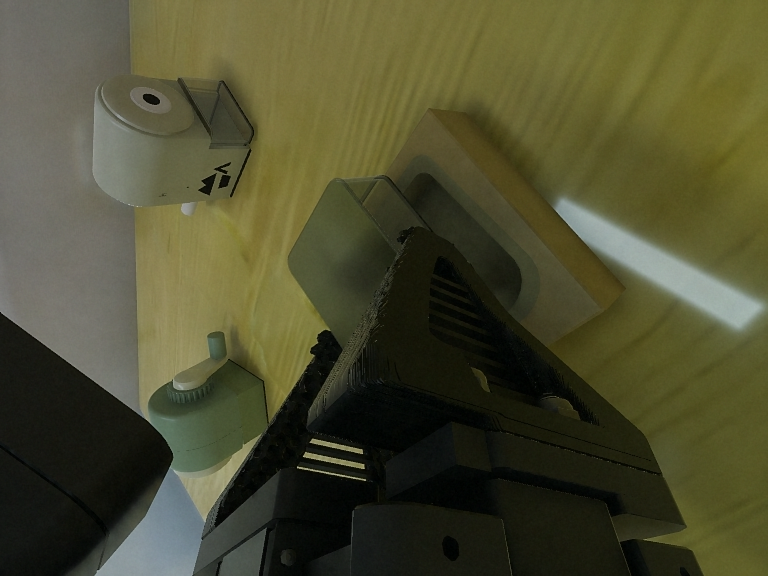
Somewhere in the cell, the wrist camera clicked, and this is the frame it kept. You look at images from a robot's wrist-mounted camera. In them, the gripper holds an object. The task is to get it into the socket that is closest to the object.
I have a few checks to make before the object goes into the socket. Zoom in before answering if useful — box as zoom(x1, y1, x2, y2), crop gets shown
zoom(230, 110, 570, 450)
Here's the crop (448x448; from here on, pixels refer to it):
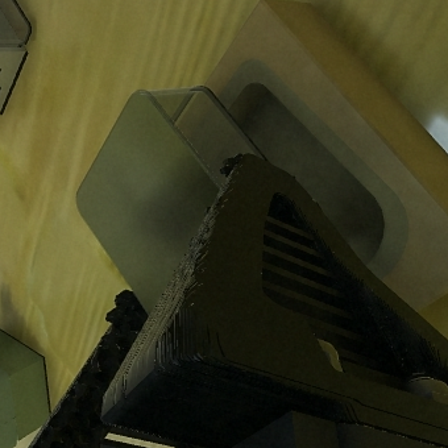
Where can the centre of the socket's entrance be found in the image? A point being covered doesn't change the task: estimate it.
[268, 208]
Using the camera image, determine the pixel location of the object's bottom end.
[217, 211]
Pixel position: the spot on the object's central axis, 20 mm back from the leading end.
[170, 229]
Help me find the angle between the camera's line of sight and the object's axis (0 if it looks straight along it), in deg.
41°
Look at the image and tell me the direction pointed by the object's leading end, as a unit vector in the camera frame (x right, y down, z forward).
[0.64, -0.26, 0.72]
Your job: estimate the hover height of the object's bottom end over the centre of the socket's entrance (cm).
1.22 cm
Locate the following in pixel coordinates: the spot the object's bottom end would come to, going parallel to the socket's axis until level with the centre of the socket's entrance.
[243, 203]
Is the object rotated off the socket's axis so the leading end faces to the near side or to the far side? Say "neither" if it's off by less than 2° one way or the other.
neither
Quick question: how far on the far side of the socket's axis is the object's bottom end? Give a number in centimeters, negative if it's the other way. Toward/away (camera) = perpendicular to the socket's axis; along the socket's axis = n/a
0.85
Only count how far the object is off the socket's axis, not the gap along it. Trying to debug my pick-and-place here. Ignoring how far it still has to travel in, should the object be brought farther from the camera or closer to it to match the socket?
Closer
